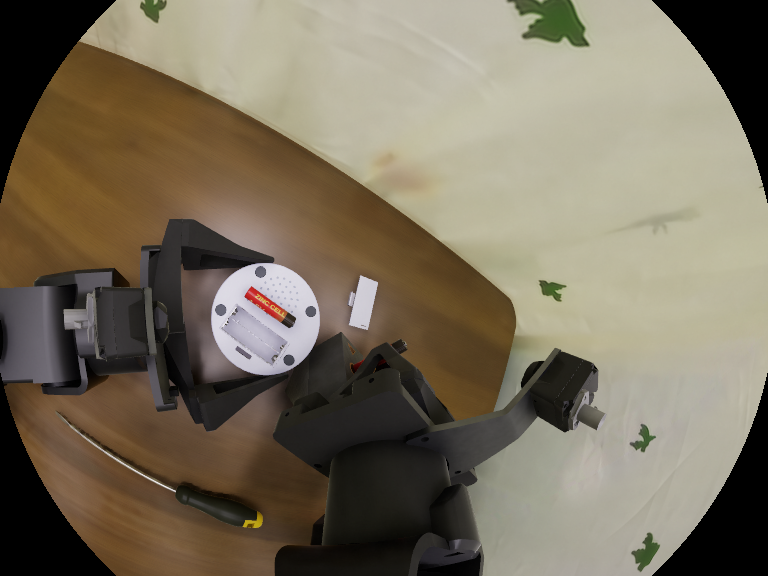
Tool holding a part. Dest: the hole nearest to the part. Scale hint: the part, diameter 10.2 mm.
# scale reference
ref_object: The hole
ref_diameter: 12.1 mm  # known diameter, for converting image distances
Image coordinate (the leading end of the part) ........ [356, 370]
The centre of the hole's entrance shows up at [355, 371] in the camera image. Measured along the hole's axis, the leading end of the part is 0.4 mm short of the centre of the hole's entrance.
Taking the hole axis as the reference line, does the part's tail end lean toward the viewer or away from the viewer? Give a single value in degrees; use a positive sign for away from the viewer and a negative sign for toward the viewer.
-1

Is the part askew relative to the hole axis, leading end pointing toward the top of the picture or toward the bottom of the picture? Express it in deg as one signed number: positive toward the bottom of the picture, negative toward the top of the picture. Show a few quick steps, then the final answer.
Leading end at [356, 370]
30 mm back along its center line: [389, 352]
If it were straight, that would be at [389, 352]
The difference has a component of 0.1 px toward the bottom of the picture
At about 1.31 px/mm, that's 0.1 / 1.31 = 0.1 mm
Its tail end leans asin(0.1 / 30) = 0° that way
=> 0

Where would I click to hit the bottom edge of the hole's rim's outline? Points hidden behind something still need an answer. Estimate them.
[358, 377]

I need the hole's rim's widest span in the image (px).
16

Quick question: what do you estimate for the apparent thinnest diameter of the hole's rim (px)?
5

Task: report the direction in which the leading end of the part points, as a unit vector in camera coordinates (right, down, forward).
[-0.85, 0.52, 0.09]

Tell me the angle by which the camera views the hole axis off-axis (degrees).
71

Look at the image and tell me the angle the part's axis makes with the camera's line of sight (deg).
71

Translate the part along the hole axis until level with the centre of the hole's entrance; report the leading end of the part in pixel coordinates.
[356, 370]
